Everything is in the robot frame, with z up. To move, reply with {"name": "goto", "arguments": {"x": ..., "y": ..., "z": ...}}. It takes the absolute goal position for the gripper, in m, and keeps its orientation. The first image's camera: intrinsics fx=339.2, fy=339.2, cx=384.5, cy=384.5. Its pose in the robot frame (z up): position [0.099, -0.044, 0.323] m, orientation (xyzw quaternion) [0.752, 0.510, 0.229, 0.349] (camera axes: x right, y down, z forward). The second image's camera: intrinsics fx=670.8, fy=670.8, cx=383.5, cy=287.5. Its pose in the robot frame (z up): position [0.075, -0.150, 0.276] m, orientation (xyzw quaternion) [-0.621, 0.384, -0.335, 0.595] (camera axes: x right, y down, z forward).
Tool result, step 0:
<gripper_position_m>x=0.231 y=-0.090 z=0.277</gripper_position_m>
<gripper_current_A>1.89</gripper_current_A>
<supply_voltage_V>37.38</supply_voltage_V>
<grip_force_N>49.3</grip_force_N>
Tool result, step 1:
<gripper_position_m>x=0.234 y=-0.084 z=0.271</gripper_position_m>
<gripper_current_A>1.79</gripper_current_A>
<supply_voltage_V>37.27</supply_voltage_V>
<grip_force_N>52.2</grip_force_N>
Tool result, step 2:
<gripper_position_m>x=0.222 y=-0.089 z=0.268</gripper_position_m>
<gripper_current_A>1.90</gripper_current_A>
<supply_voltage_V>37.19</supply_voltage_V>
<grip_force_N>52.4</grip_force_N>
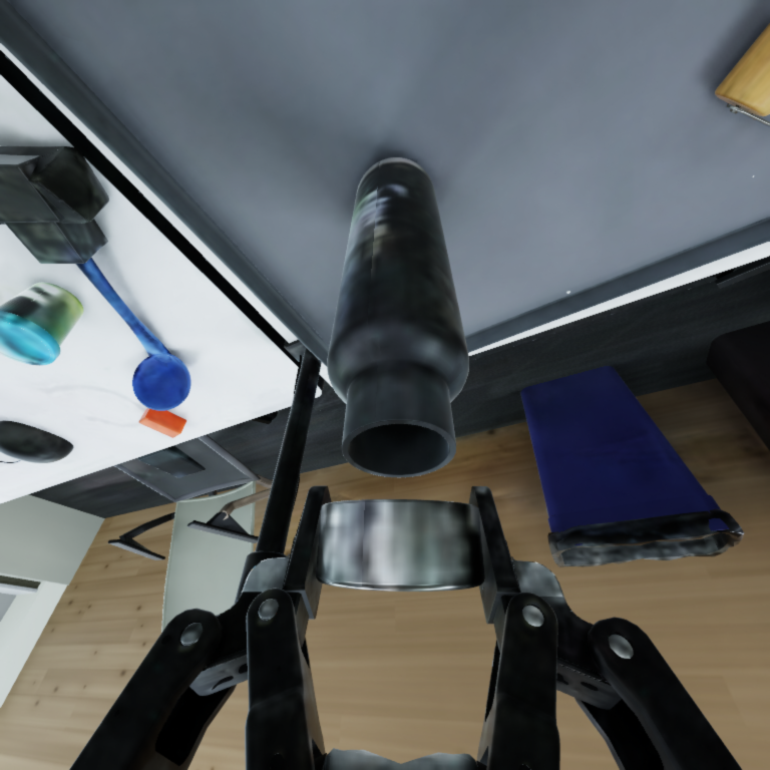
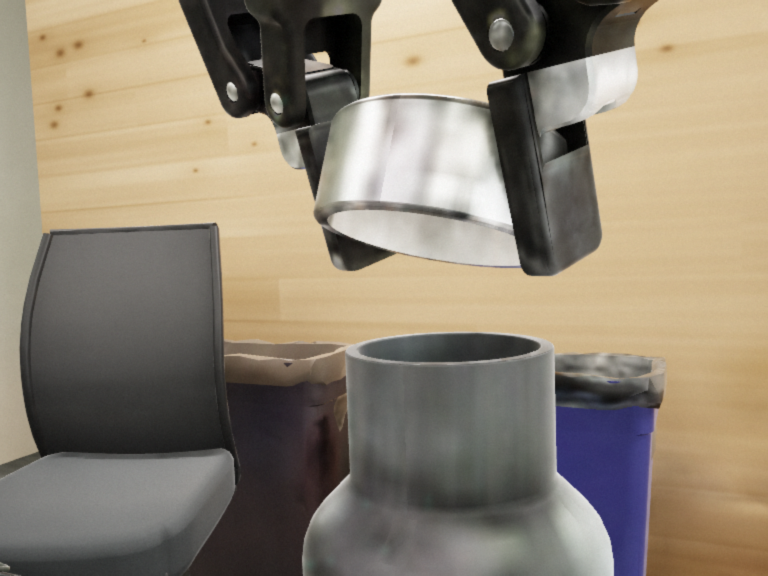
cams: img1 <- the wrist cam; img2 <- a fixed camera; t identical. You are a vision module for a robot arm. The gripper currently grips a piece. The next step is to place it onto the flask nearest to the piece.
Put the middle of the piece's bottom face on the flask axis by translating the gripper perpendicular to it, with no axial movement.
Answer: {"name": "goto", "arguments": {"x": 0.225, "y": -0.090, "z": 0.268}}

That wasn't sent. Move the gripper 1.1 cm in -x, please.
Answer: {"name": "goto", "arguments": {"x": 0.211, "y": -0.089, "z": 0.268}}

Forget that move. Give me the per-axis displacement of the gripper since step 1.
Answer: x=-0.012 y=-0.005 z=-0.003
